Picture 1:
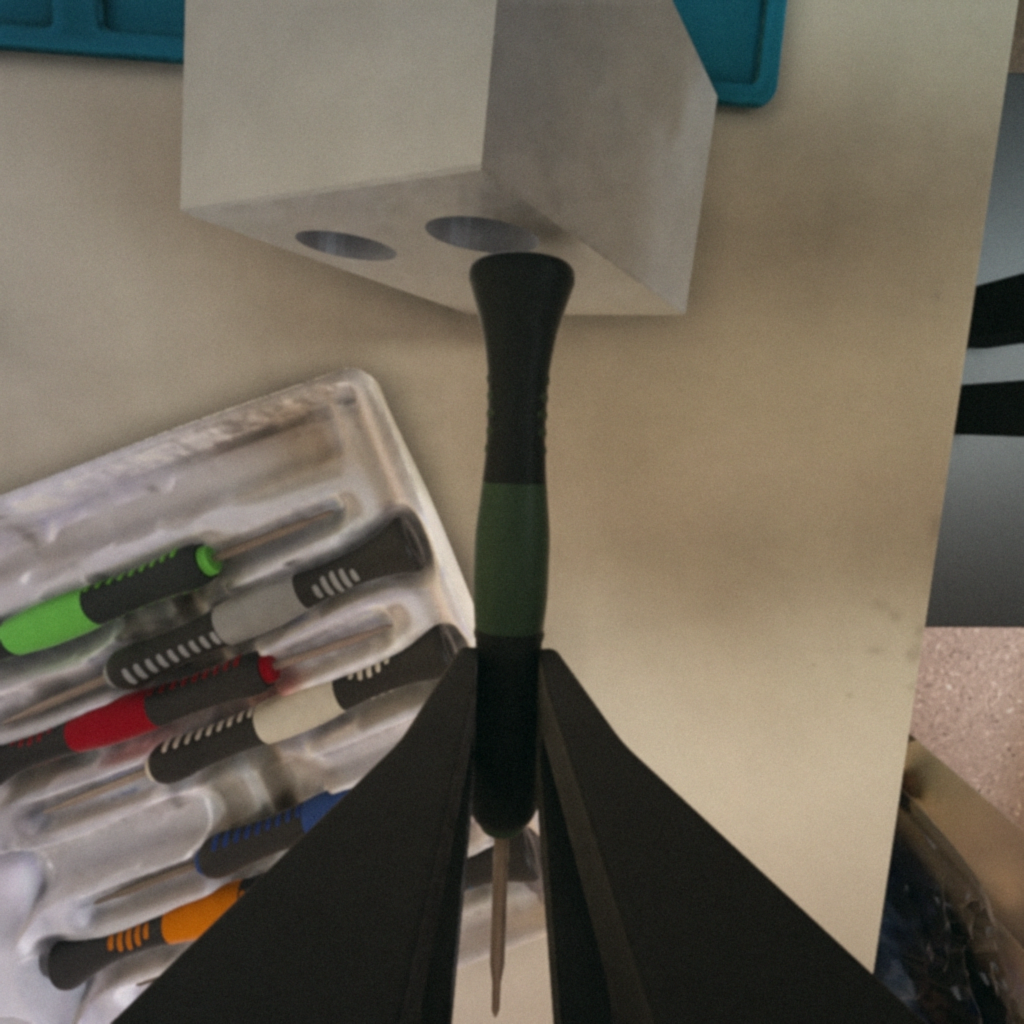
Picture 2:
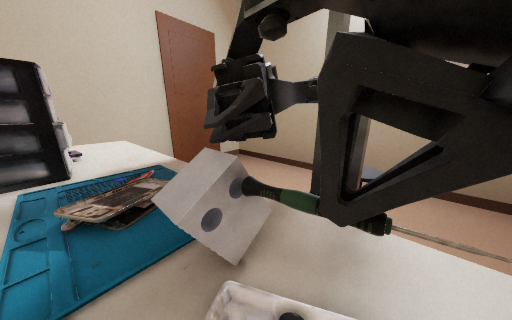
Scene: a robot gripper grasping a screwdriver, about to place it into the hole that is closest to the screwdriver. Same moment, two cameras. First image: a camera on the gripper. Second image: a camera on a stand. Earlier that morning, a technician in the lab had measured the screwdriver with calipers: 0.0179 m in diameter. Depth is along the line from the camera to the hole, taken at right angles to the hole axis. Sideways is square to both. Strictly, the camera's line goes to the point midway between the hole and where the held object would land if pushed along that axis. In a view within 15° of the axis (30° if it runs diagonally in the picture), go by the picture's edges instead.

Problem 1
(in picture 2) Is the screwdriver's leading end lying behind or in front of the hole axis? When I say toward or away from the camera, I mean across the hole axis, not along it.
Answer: behind
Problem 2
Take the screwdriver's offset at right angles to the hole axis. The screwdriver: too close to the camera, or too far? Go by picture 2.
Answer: Too far
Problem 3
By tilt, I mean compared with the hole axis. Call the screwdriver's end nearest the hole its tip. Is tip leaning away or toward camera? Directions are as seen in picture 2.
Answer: toward
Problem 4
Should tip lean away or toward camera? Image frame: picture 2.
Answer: away
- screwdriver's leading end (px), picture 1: (522, 261)
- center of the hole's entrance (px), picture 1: (482, 236)
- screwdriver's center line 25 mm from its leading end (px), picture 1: (517, 411)
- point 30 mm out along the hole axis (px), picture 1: (465, 415)
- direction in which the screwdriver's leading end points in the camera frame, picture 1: [0.03, -0.99, -0.10]
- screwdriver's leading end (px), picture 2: (246, 185)
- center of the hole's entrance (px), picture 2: (238, 187)
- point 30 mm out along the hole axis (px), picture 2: (264, 199)
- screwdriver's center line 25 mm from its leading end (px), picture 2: (270, 192)
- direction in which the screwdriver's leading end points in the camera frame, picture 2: [-0.77, -0.12, 0.62]
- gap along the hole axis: 3 mm
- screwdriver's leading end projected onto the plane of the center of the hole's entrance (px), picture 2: (244, 184)
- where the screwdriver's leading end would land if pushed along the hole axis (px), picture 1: (524, 239)
